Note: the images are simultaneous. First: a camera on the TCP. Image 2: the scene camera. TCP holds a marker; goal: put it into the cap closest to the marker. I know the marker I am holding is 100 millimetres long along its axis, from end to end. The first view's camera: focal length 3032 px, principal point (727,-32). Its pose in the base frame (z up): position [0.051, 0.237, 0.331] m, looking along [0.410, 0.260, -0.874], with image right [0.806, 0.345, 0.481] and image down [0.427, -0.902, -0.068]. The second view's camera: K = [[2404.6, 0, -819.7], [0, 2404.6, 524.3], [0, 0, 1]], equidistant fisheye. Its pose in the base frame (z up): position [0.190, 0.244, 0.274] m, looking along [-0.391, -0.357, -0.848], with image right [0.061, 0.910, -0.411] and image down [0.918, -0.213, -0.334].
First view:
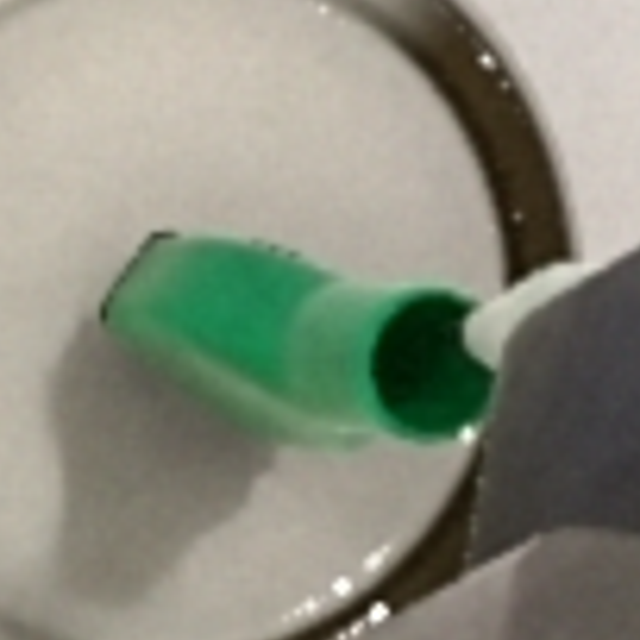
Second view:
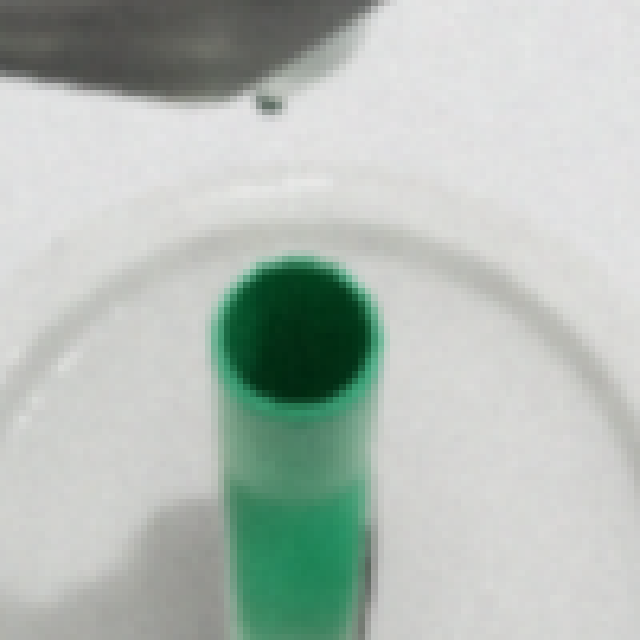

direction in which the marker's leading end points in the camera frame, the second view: [0.32, 0.23, 0.92]
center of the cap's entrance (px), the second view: (296,334)
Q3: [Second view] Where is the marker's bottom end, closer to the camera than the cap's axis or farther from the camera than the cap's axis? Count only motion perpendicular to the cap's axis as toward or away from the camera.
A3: farther
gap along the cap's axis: 15.3 mm
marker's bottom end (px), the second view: (266,112)
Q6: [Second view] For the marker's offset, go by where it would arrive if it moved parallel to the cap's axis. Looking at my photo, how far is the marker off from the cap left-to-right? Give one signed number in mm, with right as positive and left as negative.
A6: -1.6 mm
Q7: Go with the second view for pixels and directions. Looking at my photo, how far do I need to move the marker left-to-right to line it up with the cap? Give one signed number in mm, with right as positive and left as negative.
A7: +1.6 mm
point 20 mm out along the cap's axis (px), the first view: (561,379)
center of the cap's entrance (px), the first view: (434,364)
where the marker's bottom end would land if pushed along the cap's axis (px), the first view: (350,325)
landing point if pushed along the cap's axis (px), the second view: (271,234)
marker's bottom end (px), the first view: (440,333)
